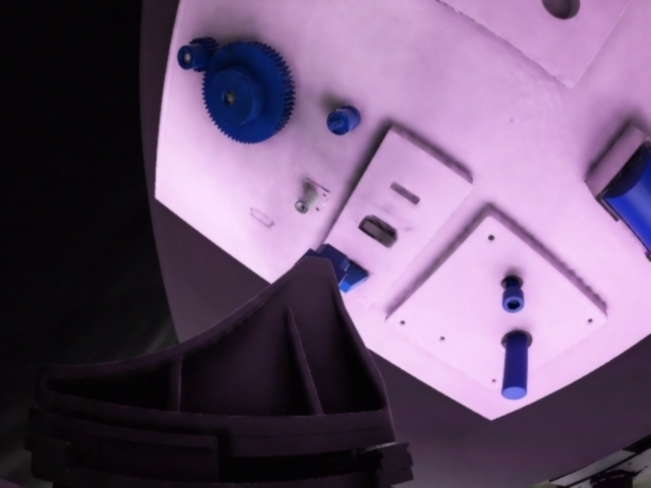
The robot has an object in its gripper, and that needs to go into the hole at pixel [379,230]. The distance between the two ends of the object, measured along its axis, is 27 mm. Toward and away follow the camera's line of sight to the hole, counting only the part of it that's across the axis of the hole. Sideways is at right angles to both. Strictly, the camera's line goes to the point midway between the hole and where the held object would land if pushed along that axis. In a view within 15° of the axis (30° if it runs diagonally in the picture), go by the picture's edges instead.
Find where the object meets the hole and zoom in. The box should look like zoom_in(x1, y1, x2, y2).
zoom_in(300, 180, 410, 290)
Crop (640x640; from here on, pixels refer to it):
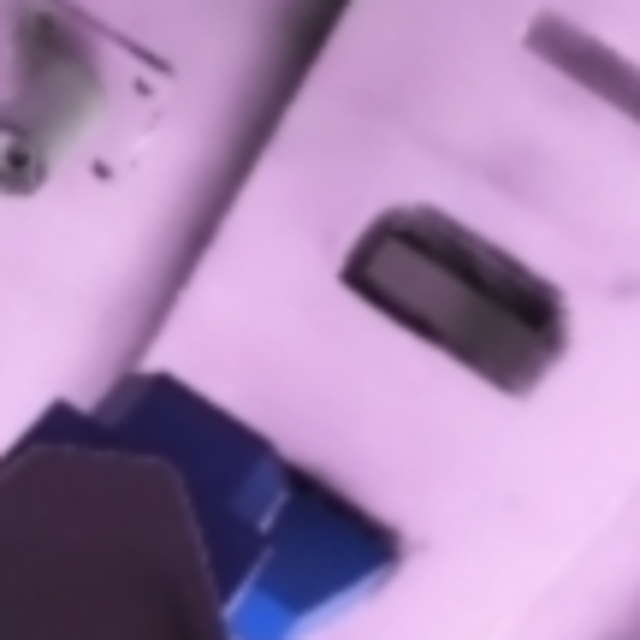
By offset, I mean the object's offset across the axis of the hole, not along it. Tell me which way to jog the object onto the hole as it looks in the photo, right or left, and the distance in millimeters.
Right, 13.0 millimeters
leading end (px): (201, 440)
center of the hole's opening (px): (461, 295)
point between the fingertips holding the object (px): (65, 515)
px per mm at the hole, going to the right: 10.2
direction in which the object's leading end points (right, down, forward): [0.46, -0.51, 0.73]
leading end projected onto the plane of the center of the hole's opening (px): (333, 250)
